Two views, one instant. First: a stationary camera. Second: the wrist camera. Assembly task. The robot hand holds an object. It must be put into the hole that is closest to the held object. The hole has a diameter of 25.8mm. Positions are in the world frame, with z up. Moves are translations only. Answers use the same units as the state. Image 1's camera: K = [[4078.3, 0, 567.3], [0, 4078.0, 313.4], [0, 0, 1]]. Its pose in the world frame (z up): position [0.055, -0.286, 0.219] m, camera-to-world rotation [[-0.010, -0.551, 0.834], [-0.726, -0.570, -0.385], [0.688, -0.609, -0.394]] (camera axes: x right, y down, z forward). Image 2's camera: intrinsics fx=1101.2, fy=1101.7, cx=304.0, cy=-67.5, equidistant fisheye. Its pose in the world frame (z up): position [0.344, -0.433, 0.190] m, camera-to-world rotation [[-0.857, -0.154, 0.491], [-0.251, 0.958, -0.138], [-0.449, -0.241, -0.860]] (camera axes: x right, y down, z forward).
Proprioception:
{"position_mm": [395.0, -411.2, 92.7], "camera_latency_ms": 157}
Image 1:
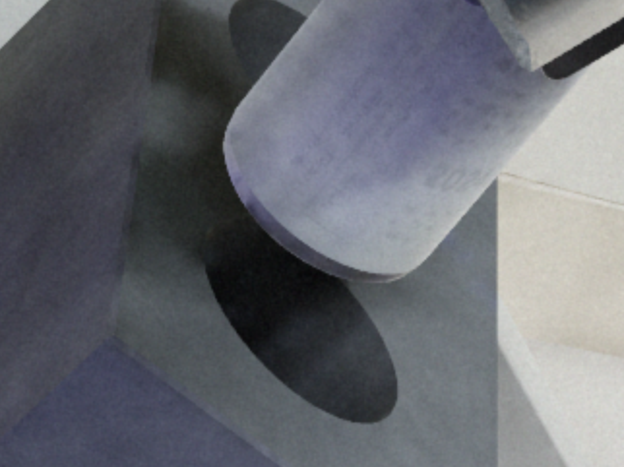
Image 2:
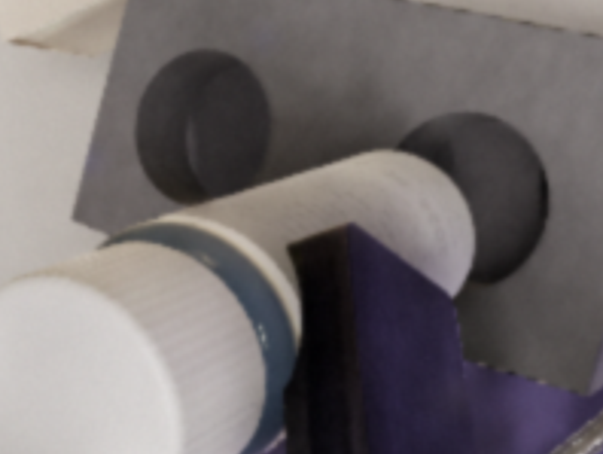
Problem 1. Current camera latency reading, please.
157 ms
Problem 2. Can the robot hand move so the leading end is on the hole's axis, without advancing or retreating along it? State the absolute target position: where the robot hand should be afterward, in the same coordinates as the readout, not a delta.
[390.0, -417.4, 92.7]
